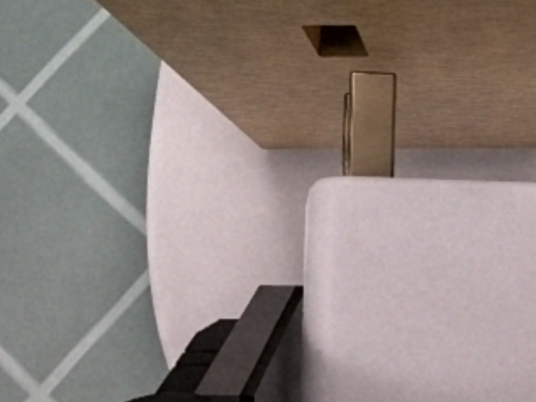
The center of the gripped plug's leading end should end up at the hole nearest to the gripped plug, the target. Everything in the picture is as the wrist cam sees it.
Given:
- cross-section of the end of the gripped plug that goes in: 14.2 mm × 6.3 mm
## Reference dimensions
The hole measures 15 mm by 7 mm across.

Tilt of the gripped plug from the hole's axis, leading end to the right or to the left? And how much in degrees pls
0 degrees
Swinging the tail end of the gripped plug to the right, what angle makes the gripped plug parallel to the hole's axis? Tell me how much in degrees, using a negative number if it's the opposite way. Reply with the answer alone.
0
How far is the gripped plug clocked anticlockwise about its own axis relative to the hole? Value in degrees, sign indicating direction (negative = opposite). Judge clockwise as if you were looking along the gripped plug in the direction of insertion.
-12
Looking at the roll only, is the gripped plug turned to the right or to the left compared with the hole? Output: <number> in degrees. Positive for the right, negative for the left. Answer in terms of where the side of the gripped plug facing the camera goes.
12
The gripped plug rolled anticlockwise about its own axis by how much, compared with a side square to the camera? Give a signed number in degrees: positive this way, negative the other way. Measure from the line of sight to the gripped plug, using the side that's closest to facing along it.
-4
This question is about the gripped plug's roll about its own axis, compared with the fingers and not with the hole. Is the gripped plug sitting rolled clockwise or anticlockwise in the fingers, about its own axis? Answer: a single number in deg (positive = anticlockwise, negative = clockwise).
-11
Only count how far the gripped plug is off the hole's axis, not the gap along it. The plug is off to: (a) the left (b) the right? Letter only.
b
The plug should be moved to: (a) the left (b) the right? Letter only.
a
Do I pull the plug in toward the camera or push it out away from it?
Pull it in toward the camera, 8.5 mm.
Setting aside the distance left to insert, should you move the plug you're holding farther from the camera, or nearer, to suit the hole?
Nearer
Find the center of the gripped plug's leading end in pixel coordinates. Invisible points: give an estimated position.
(369, 83)
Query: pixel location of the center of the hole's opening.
(336, 41)
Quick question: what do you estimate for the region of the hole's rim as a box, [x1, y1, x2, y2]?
[300, 24, 369, 57]
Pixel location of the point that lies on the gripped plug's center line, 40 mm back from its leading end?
(361, 375)
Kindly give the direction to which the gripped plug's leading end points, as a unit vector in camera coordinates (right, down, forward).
[0.01, -0.98, 0.22]
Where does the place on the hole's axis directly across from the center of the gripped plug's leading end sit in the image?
(335, 66)
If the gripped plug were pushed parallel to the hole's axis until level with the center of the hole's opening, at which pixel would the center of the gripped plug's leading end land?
(370, 59)
